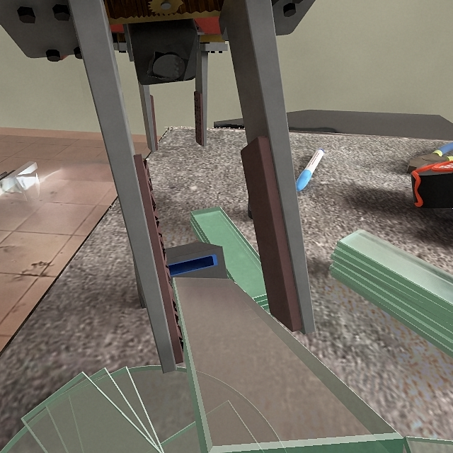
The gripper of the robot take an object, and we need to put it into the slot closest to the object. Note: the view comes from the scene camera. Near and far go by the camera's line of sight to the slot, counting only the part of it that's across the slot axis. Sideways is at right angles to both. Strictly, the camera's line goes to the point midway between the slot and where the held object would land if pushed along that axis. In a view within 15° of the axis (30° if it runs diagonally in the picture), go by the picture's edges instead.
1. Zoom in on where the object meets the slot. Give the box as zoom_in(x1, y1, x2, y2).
zoom_in(60, 183, 330, 453)
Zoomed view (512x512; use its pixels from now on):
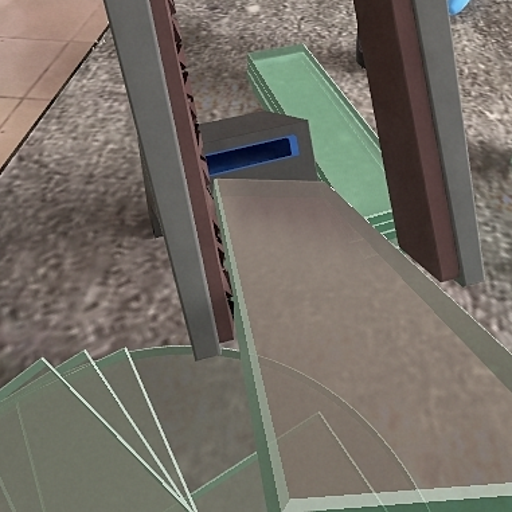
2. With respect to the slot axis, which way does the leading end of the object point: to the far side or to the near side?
Far side
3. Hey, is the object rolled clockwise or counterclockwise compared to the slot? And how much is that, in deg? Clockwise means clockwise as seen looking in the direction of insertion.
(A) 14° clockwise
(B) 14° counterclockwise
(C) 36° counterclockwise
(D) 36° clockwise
A
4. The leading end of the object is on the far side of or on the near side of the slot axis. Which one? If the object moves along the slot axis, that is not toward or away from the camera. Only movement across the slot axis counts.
Far side
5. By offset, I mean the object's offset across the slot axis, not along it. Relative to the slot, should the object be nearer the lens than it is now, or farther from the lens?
Nearer
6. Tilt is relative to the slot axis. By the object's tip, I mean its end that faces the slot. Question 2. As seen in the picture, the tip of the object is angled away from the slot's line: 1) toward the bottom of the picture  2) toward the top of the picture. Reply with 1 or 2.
2
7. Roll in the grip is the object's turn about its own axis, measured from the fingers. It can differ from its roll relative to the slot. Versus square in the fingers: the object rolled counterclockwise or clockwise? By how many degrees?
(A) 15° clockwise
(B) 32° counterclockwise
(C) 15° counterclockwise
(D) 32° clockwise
A
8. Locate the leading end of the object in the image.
[270, 188]
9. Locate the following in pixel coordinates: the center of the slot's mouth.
[241, 157]
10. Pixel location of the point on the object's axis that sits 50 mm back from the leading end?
[304, 243]
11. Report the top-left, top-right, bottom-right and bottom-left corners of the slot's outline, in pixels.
[187, 160], [288, 137], [292, 155], [191, 179]
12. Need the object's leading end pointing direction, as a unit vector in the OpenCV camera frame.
[-0.20, -0.04, 0.98]
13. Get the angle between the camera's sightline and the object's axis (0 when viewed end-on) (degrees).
14°
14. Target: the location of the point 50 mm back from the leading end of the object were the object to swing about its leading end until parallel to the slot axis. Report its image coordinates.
[347, 234]
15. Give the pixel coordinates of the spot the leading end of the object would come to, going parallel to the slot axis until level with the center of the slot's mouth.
[249, 175]
